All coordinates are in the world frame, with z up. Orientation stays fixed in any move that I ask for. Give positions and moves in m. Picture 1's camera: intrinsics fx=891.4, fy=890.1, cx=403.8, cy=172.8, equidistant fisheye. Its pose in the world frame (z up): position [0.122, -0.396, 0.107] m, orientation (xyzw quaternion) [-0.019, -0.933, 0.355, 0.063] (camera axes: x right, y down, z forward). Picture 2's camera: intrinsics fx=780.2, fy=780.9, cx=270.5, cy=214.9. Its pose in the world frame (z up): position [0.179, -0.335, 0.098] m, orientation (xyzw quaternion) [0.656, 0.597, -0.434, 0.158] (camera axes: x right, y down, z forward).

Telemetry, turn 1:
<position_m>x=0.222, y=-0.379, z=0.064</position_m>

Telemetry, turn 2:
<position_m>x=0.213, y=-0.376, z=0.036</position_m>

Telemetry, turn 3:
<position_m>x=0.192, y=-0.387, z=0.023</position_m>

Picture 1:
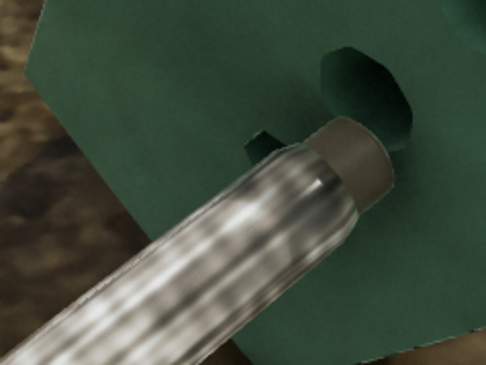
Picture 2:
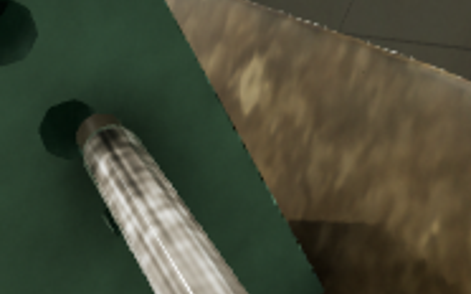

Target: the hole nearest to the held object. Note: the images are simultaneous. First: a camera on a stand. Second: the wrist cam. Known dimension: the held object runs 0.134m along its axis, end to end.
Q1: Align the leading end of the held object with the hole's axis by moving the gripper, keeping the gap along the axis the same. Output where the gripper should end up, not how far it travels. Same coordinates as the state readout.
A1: x=0.194, y=-0.388, z=0.027

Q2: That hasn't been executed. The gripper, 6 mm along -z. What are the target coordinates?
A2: x=0.192, y=-0.387, z=0.017
